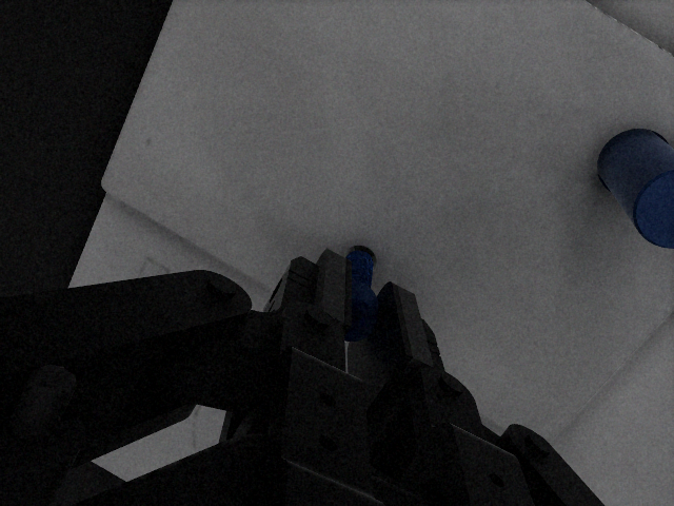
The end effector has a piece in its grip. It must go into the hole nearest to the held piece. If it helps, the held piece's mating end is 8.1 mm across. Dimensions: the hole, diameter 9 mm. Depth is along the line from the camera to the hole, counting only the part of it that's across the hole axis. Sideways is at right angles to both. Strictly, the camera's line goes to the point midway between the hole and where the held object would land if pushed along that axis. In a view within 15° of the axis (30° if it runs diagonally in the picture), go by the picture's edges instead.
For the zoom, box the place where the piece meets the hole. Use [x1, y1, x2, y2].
[300, 210, 410, 320]
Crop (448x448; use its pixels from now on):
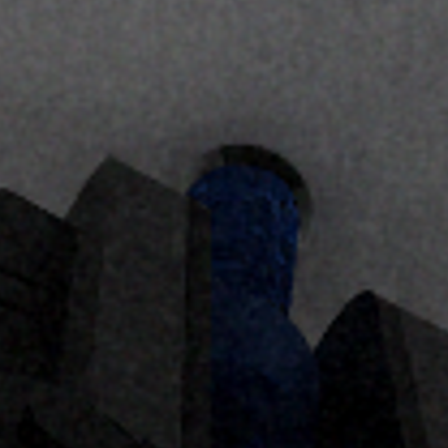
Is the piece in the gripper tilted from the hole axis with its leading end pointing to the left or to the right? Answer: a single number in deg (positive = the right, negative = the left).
-7
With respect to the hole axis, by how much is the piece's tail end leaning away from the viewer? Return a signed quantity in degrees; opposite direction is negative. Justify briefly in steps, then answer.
If it were straight, the piece would be seen about 24° from end-on
It's seen about 29° from end-on
Its tail end leans 29 - 24 = 5° away from the viewer, so its leading end points toward the viewer
Answer: 5
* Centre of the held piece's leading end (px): (240, 217)
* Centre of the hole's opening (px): (244, 207)
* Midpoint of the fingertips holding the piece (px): (201, 422)
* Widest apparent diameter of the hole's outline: 133 px
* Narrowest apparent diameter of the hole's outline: 120 px
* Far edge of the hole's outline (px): (220, 262)
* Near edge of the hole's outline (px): (268, 151)
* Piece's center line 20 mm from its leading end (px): (215, 373)
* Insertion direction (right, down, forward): [0.19, -0.36, 0.91]
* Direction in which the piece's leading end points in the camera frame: [0.10, -0.46, 0.88]
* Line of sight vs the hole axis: 24°
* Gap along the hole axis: 1.6 mm
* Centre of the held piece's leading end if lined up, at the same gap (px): (240, 216)
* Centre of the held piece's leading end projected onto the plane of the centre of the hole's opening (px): (243, 208)
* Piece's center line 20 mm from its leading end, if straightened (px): (186, 341)
